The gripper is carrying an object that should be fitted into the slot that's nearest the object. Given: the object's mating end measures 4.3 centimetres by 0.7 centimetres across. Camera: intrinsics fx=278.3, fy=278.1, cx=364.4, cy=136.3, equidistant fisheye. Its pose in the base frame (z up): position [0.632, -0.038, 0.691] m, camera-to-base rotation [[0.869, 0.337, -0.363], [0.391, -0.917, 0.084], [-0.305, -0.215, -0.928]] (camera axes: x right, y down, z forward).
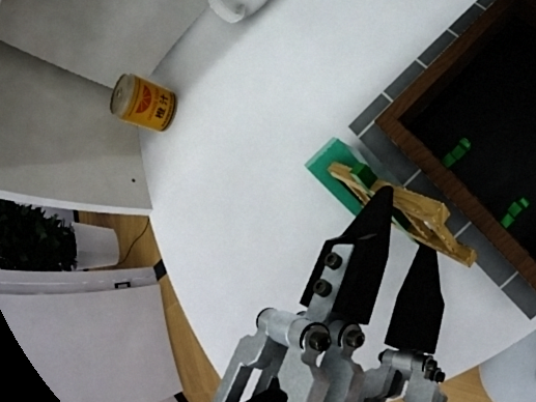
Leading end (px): (350, 187)
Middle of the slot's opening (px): (352, 187)
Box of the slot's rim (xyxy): [326, 160, 376, 211]
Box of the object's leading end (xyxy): [326, 160, 372, 210]
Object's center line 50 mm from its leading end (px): (398, 211)
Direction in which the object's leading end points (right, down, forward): [-0.52, -0.09, 0.85]
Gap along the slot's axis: 5 mm
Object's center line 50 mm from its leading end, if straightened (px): (381, 210)
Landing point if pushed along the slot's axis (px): (348, 185)

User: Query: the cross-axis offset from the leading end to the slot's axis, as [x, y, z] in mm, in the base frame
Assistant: [2.4, 0.0, -2.2]

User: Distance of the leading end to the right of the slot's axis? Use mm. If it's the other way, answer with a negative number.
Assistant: -3

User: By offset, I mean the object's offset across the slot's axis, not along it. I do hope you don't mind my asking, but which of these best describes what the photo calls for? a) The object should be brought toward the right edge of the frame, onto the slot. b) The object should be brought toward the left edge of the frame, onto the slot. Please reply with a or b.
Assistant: a

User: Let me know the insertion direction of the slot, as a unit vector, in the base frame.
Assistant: [-0.66, 0.00, -0.75]

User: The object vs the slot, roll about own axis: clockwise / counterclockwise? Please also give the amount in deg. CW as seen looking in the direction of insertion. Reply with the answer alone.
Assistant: Clockwise, 0.3°

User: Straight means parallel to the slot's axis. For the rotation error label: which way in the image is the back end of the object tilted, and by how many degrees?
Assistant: Right, 10.9°

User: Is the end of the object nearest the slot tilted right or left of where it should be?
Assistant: left

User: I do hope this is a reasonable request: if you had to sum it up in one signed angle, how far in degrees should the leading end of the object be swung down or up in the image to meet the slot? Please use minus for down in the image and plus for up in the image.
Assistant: -2.1°

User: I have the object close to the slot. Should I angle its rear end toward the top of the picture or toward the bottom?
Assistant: Top
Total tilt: 11.1°
